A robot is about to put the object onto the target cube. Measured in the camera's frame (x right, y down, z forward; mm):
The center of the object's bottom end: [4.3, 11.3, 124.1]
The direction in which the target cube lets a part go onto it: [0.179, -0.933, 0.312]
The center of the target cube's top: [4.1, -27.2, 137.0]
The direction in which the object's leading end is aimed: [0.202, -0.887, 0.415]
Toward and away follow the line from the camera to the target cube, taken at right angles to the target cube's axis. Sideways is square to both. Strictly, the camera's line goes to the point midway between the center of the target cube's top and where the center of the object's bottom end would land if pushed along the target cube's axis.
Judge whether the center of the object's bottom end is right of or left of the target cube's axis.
Right

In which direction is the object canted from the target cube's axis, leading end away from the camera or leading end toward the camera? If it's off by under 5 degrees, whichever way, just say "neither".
Away

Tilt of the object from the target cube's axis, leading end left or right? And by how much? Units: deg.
Right, 2 degrees
